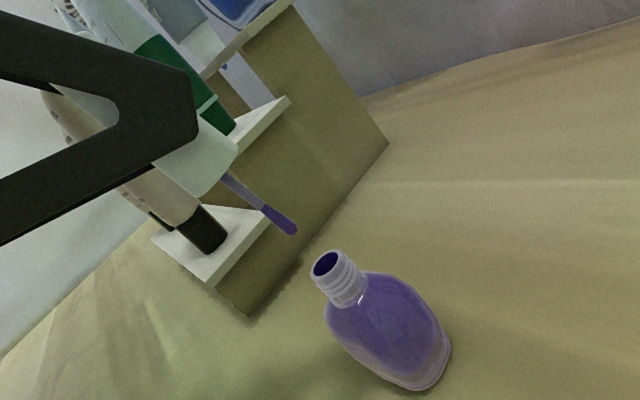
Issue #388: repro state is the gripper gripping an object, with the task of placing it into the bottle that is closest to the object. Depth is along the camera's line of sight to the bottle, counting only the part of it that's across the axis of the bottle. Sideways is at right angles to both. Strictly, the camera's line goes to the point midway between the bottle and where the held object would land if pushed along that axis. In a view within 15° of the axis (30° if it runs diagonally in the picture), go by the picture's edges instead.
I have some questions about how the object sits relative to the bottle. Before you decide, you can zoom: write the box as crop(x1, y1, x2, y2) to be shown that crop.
crop(230, 160, 390, 320)
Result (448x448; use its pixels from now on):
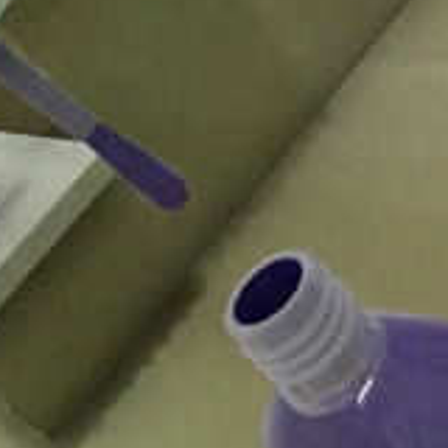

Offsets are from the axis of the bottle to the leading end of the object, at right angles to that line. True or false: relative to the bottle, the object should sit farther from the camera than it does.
False

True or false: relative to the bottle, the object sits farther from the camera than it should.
True

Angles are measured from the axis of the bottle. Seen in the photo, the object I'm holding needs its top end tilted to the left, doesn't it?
No

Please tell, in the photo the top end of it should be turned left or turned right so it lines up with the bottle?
right

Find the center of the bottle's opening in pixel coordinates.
(267, 290)

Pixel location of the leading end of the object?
(180, 200)

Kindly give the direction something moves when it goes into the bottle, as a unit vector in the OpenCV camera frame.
[0.60, 0.70, 0.39]

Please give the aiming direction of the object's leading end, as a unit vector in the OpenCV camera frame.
[0.70, 0.59, 0.40]

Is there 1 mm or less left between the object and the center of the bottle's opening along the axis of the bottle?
No

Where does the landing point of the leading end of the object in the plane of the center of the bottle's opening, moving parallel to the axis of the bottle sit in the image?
(260, 285)

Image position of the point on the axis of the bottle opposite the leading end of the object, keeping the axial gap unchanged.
(186, 204)
